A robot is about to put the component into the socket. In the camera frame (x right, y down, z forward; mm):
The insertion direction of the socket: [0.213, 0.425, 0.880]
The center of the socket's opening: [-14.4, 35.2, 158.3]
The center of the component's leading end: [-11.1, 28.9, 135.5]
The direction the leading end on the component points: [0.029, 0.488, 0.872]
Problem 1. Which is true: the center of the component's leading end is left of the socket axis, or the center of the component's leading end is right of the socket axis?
Right

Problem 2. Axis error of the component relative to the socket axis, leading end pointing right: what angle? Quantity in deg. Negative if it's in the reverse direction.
-10.6

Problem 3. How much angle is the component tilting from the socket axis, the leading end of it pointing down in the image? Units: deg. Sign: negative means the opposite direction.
3.4

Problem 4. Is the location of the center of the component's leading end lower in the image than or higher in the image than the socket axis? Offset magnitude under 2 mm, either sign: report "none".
Lower
